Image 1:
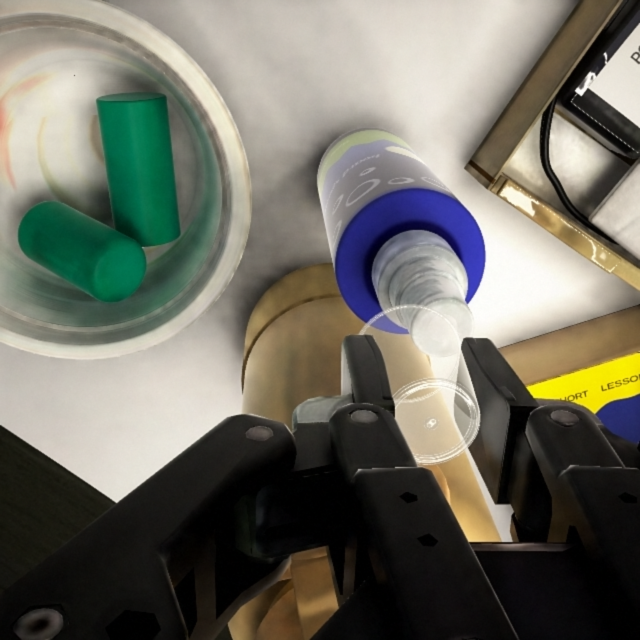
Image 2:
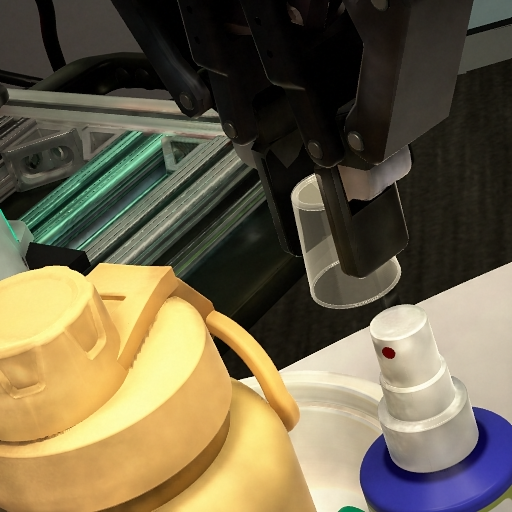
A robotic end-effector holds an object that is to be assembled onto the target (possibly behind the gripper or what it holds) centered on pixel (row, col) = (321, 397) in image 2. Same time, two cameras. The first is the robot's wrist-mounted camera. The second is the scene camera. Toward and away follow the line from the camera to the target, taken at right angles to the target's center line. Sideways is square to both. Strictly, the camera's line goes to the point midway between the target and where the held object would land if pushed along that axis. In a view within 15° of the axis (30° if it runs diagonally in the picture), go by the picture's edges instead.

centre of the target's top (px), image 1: (443, 328)
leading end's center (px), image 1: (406, 354)
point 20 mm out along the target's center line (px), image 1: (459, 362)
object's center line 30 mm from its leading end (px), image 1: (428, 416)
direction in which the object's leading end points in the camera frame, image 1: [-0.05, -0.40, 0.92]
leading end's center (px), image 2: (355, 281)
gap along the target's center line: 12 mm
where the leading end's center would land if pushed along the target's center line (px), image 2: (366, 314)
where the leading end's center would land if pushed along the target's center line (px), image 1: (399, 334)

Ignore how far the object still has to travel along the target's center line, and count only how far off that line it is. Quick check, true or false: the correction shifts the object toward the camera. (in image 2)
True

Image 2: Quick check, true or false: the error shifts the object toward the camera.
False
